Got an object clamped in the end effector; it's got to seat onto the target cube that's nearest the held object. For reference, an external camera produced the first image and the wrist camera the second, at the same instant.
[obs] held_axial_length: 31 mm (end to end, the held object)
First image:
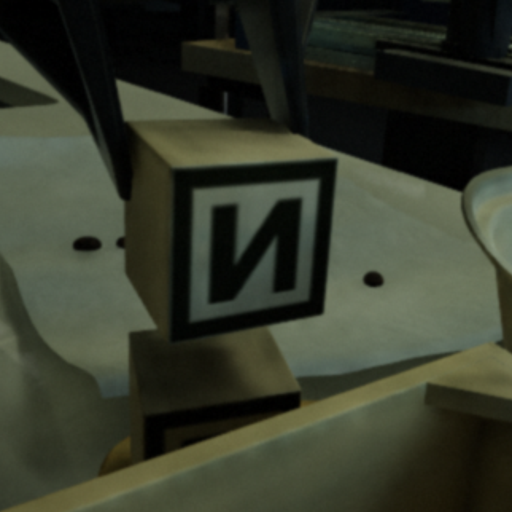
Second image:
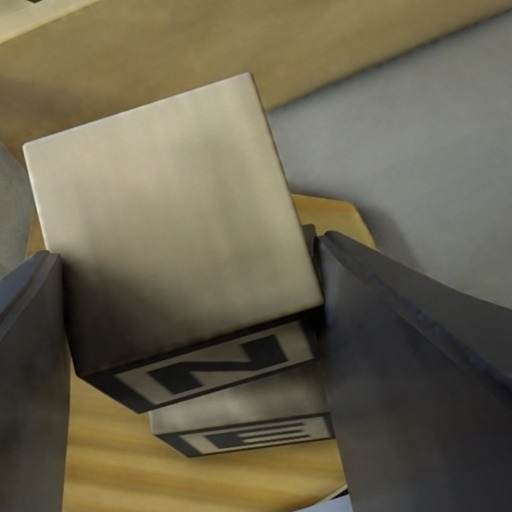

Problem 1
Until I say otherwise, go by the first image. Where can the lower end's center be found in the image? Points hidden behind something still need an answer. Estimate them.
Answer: (221, 294)
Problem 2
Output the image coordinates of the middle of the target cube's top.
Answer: (211, 358)
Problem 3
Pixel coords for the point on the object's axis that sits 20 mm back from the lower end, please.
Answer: (224, 195)
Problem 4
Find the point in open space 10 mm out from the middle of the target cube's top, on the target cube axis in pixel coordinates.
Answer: (213, 314)
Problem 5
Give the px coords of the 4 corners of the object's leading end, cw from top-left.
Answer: (124, 274), (262, 254), (324, 315), (167, 347)
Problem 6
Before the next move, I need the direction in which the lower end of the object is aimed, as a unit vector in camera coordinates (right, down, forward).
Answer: [-0.11, 0.94, 0.33]
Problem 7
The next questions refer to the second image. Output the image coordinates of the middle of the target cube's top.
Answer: (233, 327)
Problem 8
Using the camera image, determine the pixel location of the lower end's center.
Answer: (209, 284)
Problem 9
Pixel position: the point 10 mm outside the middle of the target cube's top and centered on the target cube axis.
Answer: (223, 312)
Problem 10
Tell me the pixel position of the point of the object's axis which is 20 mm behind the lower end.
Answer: (184, 244)
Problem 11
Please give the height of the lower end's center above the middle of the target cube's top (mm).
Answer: 15.6
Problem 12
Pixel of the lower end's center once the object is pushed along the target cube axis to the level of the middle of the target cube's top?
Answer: (224, 310)
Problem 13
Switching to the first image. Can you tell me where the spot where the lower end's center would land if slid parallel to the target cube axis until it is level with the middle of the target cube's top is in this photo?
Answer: (219, 365)
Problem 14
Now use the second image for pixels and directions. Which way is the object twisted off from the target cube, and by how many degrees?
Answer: Counterclockwise, 8°
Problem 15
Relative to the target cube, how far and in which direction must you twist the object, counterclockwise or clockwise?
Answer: Twist it 8° clockwise.
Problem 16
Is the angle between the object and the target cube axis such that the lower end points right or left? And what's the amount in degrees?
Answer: 0°
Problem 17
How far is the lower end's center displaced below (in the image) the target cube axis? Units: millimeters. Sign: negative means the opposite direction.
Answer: -2.7
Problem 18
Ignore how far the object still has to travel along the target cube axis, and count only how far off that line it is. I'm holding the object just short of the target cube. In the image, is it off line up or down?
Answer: up
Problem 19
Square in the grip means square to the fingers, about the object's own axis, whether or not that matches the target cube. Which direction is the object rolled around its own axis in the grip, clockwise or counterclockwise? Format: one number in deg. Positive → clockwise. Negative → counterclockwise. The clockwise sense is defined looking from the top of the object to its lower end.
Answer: -11
